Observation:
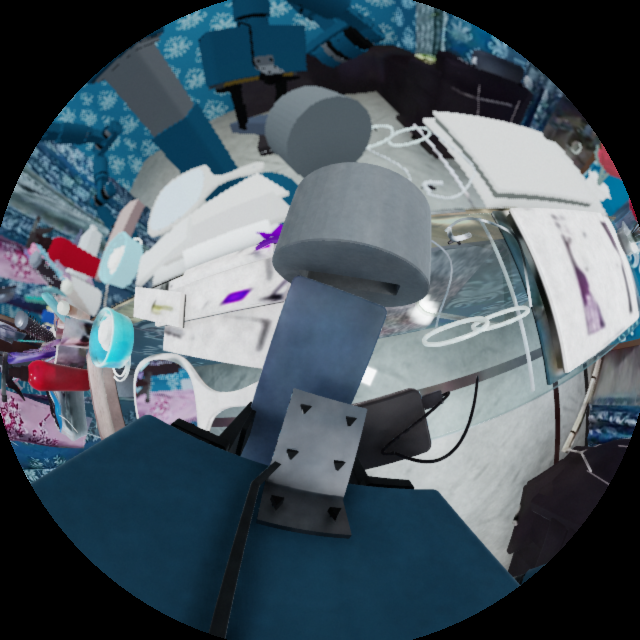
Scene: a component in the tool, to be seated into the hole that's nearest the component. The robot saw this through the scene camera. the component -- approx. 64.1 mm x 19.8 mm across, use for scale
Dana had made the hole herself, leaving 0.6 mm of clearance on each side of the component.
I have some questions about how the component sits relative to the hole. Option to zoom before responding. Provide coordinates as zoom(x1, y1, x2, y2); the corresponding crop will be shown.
zoom(220, 210, 460, 450)
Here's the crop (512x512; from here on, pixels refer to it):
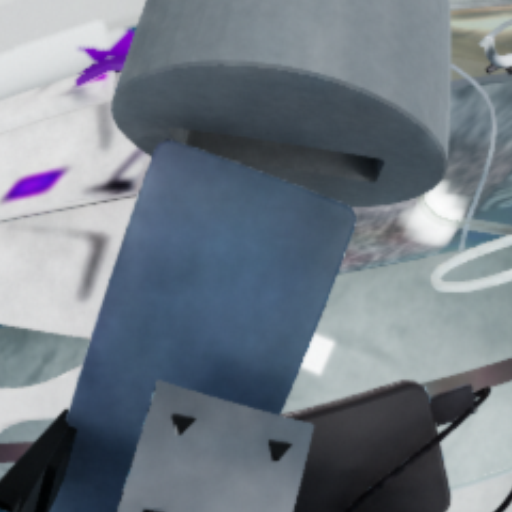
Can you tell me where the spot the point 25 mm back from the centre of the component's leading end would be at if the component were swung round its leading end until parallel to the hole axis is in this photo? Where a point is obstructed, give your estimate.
[243, 252]
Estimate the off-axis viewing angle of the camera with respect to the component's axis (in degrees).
85
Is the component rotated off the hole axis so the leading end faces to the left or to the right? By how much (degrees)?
8° right
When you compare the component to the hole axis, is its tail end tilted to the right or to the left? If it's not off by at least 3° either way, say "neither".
left
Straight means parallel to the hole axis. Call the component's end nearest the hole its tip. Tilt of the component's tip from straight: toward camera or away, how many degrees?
Toward, 13°
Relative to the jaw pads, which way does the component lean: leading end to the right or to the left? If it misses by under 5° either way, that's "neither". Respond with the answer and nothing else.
neither
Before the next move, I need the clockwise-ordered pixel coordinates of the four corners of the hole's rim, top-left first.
[167, 127], [385, 160], [375, 183], [182, 152]
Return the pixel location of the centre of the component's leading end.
[259, 173]
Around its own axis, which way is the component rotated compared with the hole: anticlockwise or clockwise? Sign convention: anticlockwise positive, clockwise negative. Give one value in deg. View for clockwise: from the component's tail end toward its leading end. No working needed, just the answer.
-16
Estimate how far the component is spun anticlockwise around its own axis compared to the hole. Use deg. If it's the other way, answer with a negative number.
-16
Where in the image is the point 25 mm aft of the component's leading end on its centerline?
[231, 249]
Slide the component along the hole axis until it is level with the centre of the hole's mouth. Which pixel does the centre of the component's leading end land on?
[263, 153]
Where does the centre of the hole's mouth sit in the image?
[275, 154]
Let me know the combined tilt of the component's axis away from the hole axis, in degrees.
15
